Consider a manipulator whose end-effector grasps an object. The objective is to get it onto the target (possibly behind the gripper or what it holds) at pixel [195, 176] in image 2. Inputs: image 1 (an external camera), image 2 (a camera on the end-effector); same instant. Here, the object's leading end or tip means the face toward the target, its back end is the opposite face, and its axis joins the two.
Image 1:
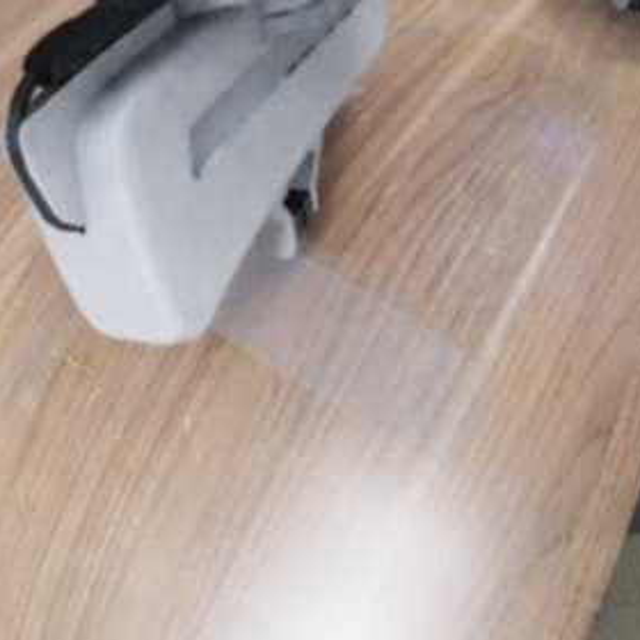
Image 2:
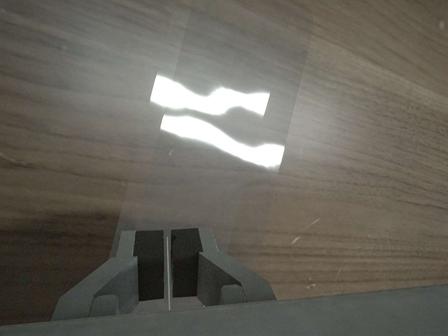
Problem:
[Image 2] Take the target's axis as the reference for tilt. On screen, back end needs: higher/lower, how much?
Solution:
Lower, 4°
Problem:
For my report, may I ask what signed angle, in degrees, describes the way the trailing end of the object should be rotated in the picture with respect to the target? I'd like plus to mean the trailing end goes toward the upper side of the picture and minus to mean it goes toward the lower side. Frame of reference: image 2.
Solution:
-4°
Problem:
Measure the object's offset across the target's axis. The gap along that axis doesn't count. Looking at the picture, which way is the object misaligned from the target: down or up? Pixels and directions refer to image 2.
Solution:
Up
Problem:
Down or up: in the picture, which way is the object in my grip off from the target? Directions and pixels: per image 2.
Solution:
up
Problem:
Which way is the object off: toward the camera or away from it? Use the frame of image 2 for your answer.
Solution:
Away from the camera, 1.2 mm.
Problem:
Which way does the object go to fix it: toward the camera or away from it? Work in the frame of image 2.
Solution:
Toward the camera, 1.2 mm.
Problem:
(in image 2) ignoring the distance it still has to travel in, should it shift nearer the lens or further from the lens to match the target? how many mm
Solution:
nearer the lens, 1.2 mm
